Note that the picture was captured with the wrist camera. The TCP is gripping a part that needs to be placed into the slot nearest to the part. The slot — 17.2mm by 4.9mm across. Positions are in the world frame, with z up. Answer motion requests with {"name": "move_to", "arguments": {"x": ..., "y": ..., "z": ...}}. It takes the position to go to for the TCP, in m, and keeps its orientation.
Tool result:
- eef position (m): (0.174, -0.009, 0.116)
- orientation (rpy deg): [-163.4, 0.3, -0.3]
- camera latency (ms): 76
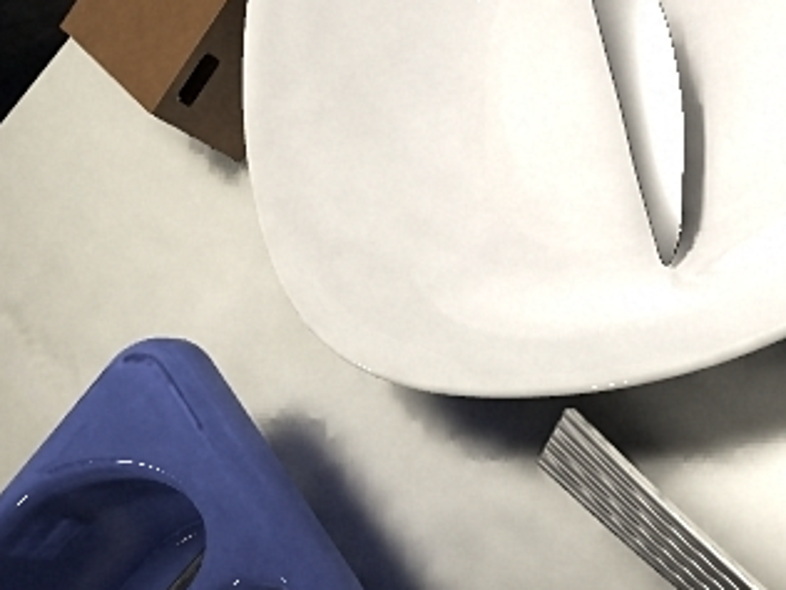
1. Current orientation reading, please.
[-163.4, 0.3, -0.3]
